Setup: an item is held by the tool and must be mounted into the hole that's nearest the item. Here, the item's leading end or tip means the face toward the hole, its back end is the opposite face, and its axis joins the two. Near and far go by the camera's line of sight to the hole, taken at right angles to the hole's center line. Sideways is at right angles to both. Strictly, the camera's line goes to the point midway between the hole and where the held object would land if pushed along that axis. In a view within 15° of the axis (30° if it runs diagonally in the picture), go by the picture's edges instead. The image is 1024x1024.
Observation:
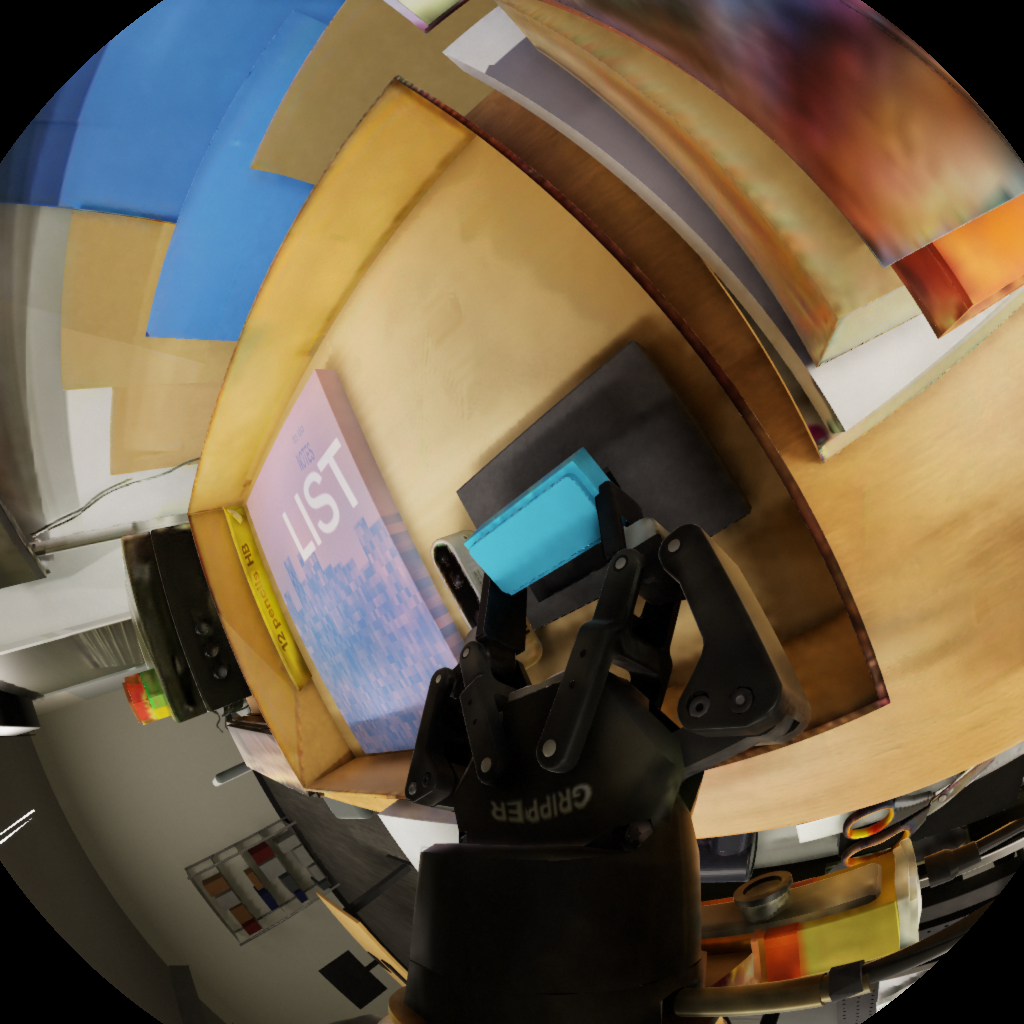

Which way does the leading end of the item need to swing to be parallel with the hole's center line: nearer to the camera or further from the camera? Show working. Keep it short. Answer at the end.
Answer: Leading end at (551, 516)
20 mm back along its center line: (537, 537)
If it were straight, that would be at (526, 524)
The difference has a component of 3.8 px nearer to the camera
At about 2.08 px/mm, that's 3.8 / 2.08 = 1.8 mm
Its back end leans asin(1.8 / 20) = 5° that way, so its leading end points further from the camera
Answer: Nearer
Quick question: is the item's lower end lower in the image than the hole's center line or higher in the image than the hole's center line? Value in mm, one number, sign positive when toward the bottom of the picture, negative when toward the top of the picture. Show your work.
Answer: Leading end at (551, 516), hole at (570, 540)
Gap along the axis ≈ 11.7 mm
Pushed straight in, it lands at (563, 512)
Its miss has a component of 28.5 px toward the top of the picture
Scale that way ≈ 2.16 px/mm
Offset = 28.5 / 2.16 = 13.2 mm
Answer: -13.2
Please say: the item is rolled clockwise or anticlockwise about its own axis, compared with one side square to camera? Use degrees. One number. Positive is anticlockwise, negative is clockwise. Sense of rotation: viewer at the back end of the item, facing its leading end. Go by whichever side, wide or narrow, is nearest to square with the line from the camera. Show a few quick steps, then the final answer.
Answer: Across its leading end, its midline runs from (527, 488) to (573, 543)
Square to the camera, that would run from (521, 496) to (581, 536)
So it's rolled about 19° clockwise
Answer: -19
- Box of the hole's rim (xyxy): [503, 466, 651, 602]
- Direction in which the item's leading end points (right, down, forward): [0.35, -0.40, 0.85]
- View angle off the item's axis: 30°
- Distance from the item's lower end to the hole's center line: 13.3 mm
